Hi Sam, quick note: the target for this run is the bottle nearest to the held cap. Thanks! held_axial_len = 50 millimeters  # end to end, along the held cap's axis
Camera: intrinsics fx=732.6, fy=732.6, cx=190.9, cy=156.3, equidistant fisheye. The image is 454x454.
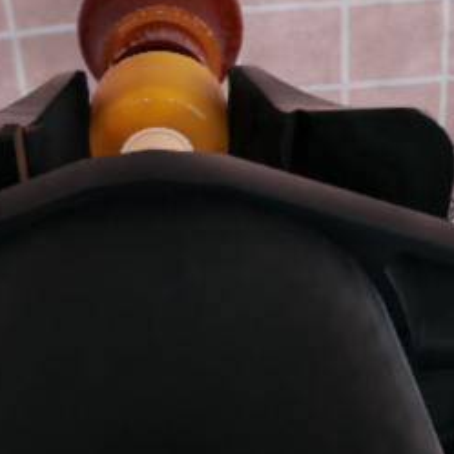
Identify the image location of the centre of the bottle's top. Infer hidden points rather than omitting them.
[158, 90]
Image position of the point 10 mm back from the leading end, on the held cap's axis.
[159, 134]
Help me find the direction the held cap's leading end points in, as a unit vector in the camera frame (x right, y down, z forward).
[-0.05, -0.49, 0.87]
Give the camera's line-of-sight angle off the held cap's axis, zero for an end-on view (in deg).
26
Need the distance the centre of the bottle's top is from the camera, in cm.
17.3 cm
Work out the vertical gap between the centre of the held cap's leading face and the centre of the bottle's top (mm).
4
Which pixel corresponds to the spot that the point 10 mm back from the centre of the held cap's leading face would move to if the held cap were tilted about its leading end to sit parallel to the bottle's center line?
[158, 132]
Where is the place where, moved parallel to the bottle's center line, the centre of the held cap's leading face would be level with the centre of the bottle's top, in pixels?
[158, 107]
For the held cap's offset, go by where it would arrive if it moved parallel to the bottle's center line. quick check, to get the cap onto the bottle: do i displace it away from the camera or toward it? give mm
toward the camera, 5 mm
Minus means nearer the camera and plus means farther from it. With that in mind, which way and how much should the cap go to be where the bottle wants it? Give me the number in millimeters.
-5 mm
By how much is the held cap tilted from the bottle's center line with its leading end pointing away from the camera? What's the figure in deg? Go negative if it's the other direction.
-3
